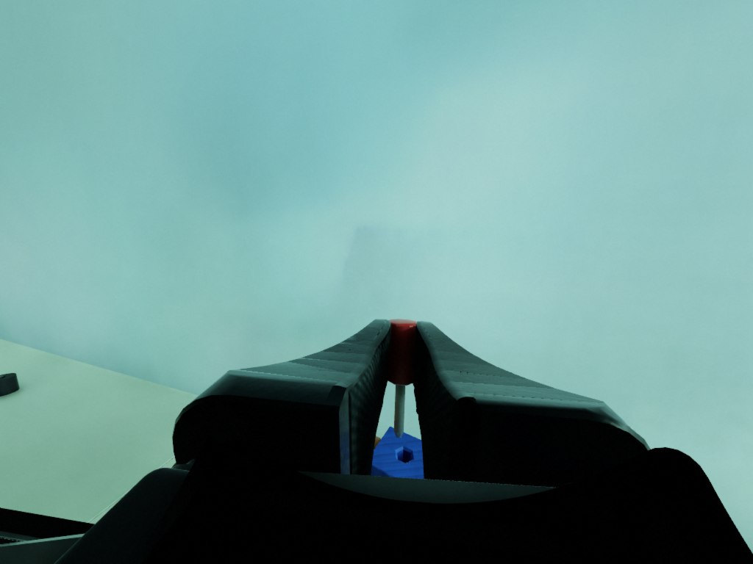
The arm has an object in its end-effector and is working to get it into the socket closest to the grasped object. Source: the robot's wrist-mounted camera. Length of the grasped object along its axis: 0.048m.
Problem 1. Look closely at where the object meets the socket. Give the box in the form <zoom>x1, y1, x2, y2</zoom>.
<zoom>310, 340, 440, 470</zoom>
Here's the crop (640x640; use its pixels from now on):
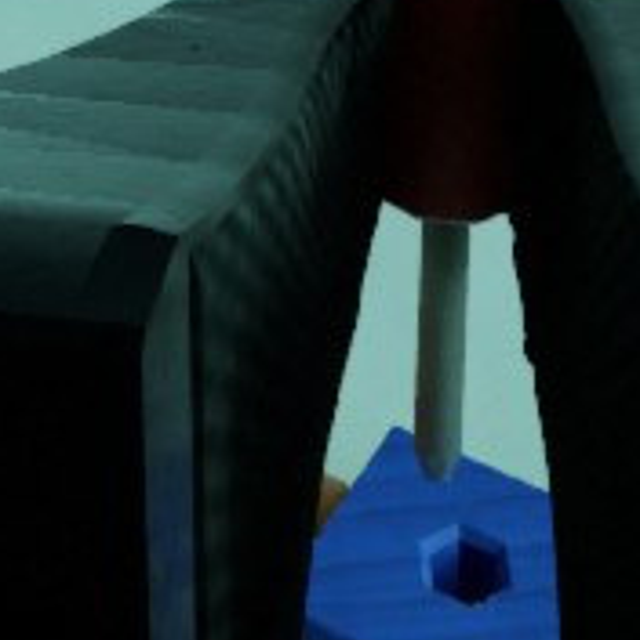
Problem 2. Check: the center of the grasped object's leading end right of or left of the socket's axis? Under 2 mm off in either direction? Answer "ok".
Left
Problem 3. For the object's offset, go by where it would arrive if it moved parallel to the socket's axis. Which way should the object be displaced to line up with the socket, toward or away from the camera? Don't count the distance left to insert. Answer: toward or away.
toward
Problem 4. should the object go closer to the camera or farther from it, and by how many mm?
closer to the camera, 2 mm
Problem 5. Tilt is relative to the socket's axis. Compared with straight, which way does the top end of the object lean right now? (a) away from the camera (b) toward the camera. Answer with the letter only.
a
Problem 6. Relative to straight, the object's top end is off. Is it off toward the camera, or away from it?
away
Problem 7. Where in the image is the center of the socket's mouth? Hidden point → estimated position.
(465, 563)
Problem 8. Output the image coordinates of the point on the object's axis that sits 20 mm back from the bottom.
(445, 240)
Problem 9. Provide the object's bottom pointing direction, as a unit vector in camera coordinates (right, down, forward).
[-0.04, 1.00, 0.01]
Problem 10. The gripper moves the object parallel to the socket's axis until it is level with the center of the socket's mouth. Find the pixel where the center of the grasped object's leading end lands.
(433, 542)
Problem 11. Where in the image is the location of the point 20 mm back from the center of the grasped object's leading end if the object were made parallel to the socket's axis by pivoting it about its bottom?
(446, 260)
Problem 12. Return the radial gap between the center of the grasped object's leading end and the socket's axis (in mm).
3
